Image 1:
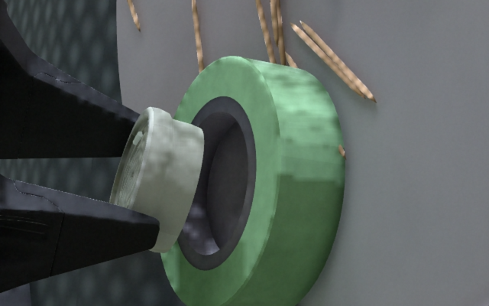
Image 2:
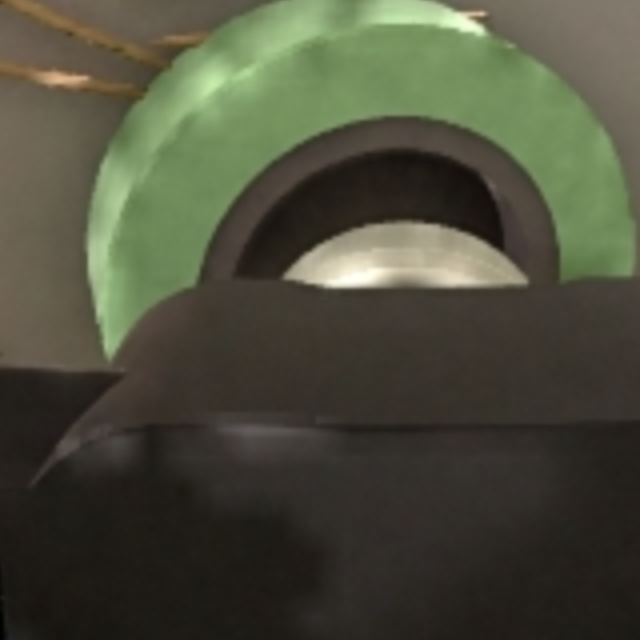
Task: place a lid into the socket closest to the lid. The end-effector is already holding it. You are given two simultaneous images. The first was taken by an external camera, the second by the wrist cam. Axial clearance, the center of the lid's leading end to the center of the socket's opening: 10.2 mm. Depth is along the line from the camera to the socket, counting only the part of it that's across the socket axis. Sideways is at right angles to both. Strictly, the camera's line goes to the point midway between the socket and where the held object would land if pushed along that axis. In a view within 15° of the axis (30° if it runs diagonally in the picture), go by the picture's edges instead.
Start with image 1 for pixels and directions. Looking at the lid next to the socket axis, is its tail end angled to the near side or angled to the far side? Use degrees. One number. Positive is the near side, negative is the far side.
-14
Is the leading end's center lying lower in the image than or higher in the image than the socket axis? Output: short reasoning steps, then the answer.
Leading end at (180, 190), socket at (211, 182)
Gap along the axis ≈ 10.2 mm
Pushed straight in, it lands at (205, 193)
Its miss has a component of 11.3 px toward the bottom of the picture
Scale that way ≈ 2.78 px/mm
Offset = 11.3 / 2.78 = 4.1 mm
So: Lower
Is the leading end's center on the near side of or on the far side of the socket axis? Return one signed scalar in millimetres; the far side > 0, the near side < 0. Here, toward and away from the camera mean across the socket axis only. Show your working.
Image 1: leading end at (180, 190), socket at (211, 182)
Image 2: leading end at (403, 354), socket at (384, 298)
Let g be the gap along the axis, d the offset away from image 1's camera, and s the offset downward in image 1
s ≈ 4.1 mm
In image 1 it looks 10.6 mm out along the axis: 0.89 g + 0.46 d = 10.6
In image 2 it looks -2.8 mm across the axis (right is positive): -0.99 d + 0.14 s = -2.8
Solving: g = 10.1 mm, d = 3.4 mm
So: 3.4
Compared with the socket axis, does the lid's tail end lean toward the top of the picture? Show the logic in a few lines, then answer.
Leading end at (180, 190)
20 mm back along its center line: (127, 174)
If it were straight, that would be at (129, 183)
The difference has a component of 8.7 px toward the top of the picture
At about 2.86 px/mm, that's 8.7 / 2.86 = 3.0 mm
Its tail end leans asin(3.0 / 20) = 9° that way, so its leading end points toward the bottom of the picture
So: Yes
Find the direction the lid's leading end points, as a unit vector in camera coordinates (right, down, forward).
[0.92, 0.28, 0.25]
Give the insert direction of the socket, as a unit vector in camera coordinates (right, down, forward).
[0.86, 0.13, 0.49]
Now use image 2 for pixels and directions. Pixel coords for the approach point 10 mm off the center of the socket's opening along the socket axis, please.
(403, 324)
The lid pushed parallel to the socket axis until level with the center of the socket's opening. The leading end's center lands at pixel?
(384, 326)
